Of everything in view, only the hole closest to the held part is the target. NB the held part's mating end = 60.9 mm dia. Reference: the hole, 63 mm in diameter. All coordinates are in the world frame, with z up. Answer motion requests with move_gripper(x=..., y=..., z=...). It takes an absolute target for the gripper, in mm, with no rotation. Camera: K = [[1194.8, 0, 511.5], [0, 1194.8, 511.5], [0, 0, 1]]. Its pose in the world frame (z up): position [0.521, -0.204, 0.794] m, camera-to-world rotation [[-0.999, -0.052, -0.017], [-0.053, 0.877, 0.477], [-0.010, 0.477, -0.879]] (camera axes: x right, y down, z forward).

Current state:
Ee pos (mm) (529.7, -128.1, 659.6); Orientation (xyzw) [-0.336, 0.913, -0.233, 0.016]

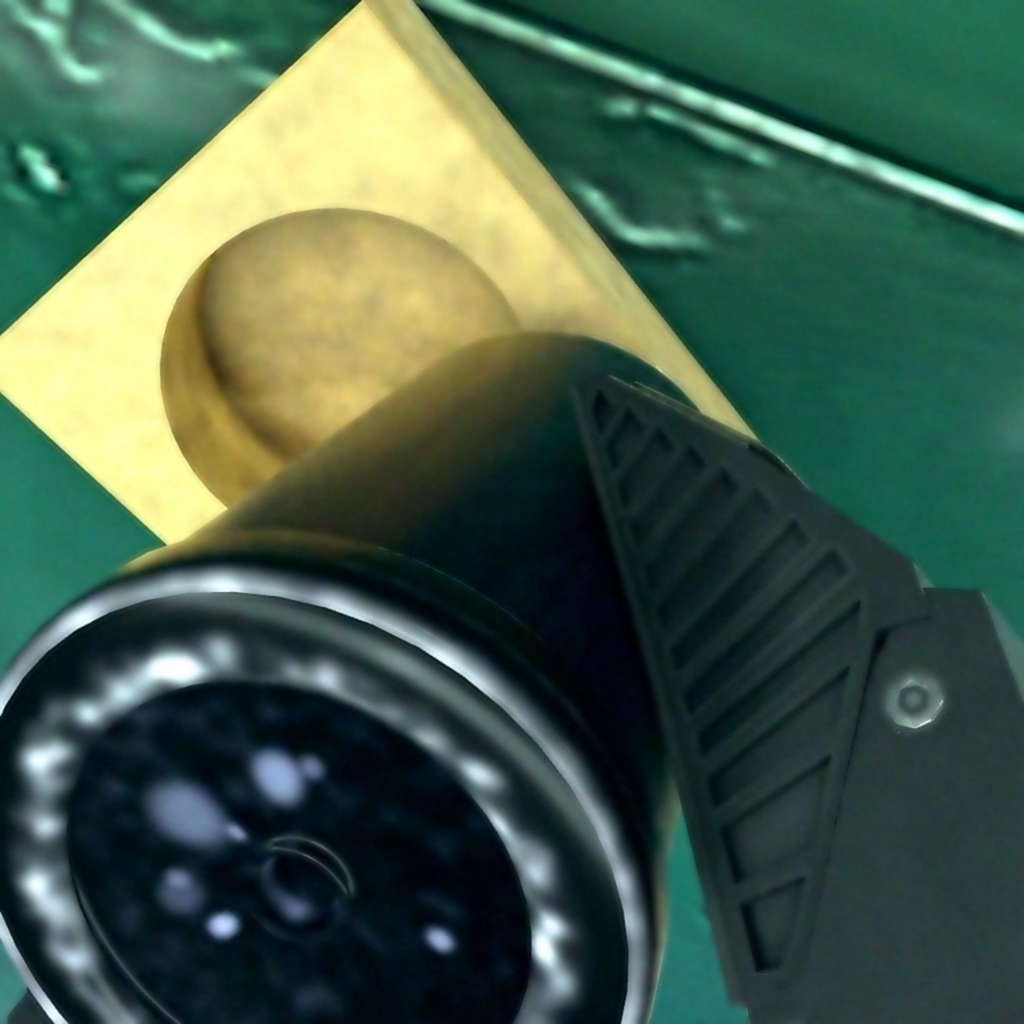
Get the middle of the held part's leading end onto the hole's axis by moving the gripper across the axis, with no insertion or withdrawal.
move_gripper(x=563.8, y=-139.5, z=659.6)
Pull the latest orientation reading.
[-0.336, 0.913, -0.233, 0.016]
